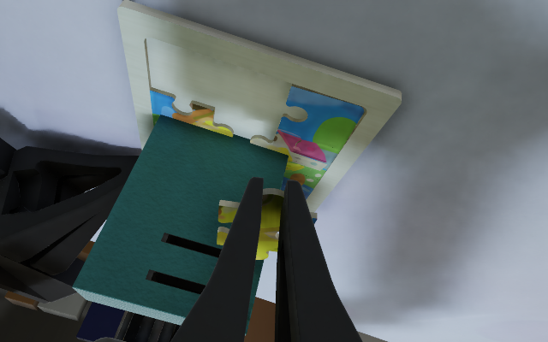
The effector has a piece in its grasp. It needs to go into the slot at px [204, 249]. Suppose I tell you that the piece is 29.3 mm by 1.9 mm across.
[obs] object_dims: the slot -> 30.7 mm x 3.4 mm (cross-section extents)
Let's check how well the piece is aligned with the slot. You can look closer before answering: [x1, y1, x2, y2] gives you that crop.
[140, 90, 380, 330]
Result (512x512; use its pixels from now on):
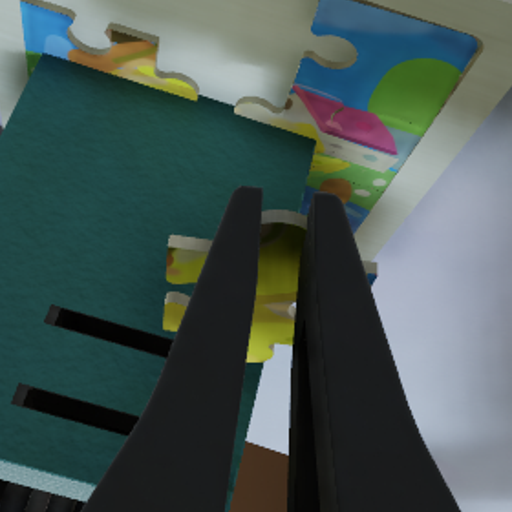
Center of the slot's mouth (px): (137, 339)
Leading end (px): (243, 356)
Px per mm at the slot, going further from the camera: 5.3
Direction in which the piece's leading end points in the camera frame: [-0.15, 0.55, 0.82]
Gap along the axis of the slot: 9 mm
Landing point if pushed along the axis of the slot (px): (235, 369)
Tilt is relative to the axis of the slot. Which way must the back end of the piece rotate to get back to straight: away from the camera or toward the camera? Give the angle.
Toward the camera, 2°
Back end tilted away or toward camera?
away
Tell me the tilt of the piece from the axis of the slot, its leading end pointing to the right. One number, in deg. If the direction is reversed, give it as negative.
6
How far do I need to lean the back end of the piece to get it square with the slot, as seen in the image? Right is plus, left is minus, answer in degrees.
6°
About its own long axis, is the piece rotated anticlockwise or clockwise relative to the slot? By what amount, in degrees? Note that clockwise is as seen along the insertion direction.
Anticlockwise, 8 deg
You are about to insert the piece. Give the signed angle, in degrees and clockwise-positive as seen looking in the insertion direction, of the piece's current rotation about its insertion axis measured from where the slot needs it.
-8°
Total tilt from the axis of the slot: 6 deg
